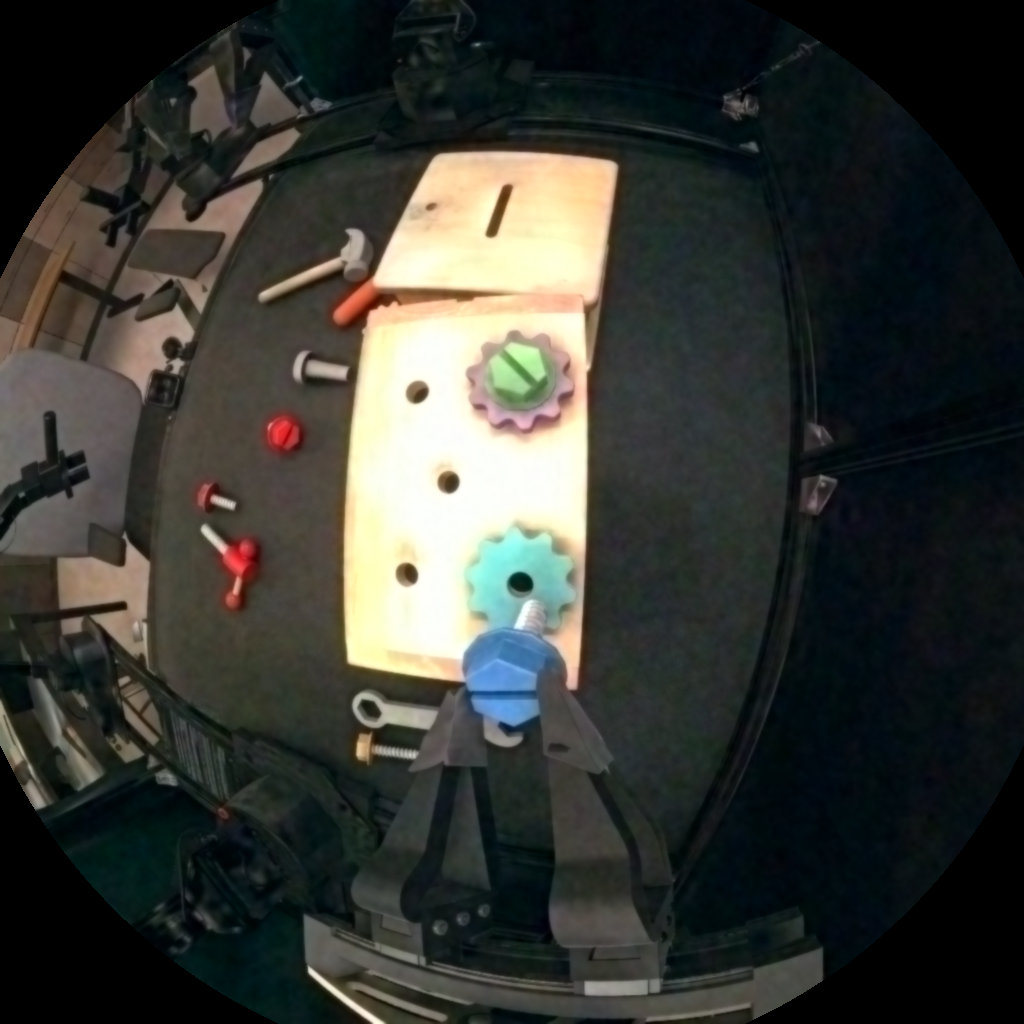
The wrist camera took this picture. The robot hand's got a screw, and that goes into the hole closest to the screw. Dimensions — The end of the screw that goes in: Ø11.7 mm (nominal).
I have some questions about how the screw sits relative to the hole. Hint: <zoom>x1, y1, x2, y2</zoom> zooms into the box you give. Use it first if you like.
<zoom>460, 560, 580, 680</zoom>
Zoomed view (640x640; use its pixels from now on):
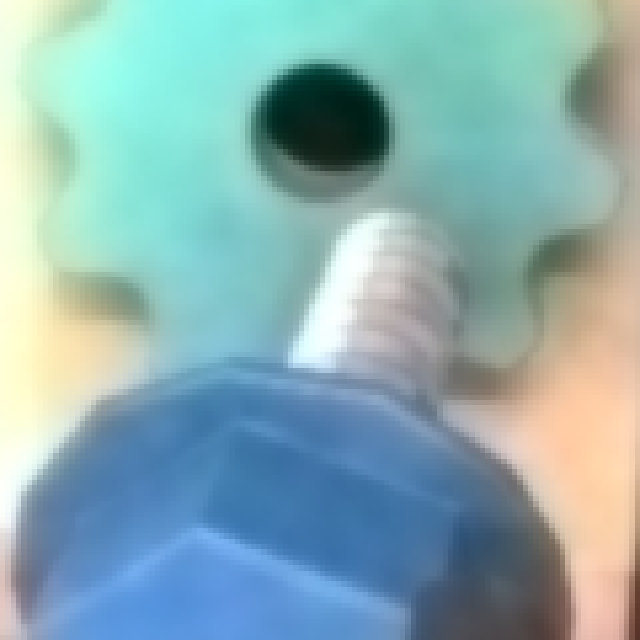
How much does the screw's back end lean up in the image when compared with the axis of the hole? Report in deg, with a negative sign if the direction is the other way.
-14.9
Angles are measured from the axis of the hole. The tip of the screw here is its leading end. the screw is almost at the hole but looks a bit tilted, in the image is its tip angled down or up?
its tip is angled up.
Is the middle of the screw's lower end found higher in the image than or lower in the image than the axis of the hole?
lower
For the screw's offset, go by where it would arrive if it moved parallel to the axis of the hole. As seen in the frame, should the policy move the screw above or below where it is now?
Above
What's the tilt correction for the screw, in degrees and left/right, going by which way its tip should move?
5.1° left
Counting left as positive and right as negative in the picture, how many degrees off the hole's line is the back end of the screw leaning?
5.1°
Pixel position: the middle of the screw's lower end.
(396, 266)
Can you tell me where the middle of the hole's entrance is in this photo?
(320, 134)
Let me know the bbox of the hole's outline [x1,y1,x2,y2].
[251, 64, 391, 202]
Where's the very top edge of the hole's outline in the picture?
(320, 64)
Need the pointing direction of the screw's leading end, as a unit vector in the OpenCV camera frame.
[0.21, -0.22, 0.95]
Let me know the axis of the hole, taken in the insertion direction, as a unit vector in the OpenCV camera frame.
[0.12, 0.04, 0.99]
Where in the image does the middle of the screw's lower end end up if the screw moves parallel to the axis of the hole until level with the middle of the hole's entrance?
(403, 244)
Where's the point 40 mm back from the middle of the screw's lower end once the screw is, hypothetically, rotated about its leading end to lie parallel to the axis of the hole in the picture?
(354, 398)
